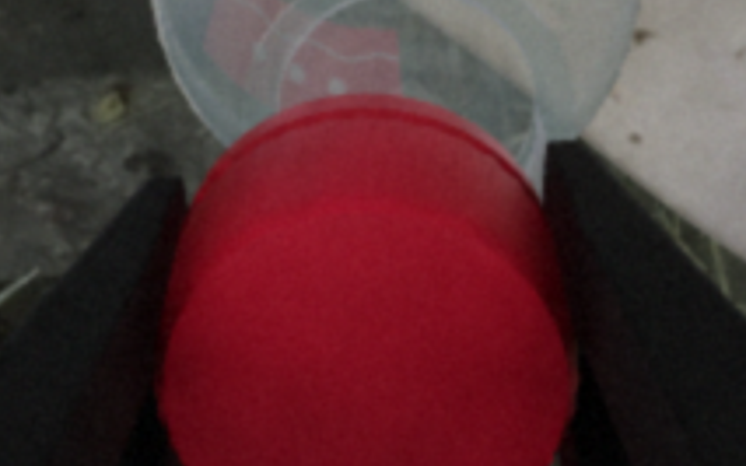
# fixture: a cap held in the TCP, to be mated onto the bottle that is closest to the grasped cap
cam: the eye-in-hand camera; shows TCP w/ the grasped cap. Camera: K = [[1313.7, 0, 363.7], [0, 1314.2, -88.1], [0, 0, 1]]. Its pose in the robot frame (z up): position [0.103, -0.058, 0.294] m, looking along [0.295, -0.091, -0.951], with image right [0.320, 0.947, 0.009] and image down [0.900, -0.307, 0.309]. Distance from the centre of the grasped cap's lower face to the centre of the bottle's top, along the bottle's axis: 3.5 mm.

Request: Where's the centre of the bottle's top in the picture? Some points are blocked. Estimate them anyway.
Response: (415, 203)

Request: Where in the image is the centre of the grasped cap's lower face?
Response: (366, 264)

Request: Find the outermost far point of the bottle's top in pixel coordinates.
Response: (421, 327)

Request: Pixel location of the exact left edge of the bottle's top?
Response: (271, 211)

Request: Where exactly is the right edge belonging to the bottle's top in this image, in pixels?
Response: (560, 196)

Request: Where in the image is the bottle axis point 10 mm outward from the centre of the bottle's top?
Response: (421, 269)

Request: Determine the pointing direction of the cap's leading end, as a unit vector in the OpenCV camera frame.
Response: [0.01, -0.28, 0.96]

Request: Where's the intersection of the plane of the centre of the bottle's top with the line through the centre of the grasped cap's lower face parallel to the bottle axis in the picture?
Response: (366, 241)

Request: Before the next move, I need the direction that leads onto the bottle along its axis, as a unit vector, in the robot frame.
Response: [0.00, 0.00, -1.00]

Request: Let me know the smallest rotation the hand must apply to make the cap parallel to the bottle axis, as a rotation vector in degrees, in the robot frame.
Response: [0, 2, 0]

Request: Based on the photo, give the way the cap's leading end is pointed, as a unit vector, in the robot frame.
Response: [0.04, 0.00, -1.00]

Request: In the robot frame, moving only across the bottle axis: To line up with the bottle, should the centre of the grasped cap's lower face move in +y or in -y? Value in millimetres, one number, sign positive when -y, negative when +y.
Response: -5

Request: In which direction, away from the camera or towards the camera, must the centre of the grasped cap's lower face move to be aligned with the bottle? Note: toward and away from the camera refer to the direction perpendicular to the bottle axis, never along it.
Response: towards

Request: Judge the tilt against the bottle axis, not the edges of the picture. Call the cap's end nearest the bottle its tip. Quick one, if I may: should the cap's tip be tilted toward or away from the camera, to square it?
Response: Toward

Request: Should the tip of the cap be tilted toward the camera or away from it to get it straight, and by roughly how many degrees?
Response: Toward the camera, 2°

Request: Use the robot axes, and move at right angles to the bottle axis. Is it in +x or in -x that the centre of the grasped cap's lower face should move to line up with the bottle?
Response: -x

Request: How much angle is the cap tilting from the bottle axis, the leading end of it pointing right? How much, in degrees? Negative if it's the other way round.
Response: 1
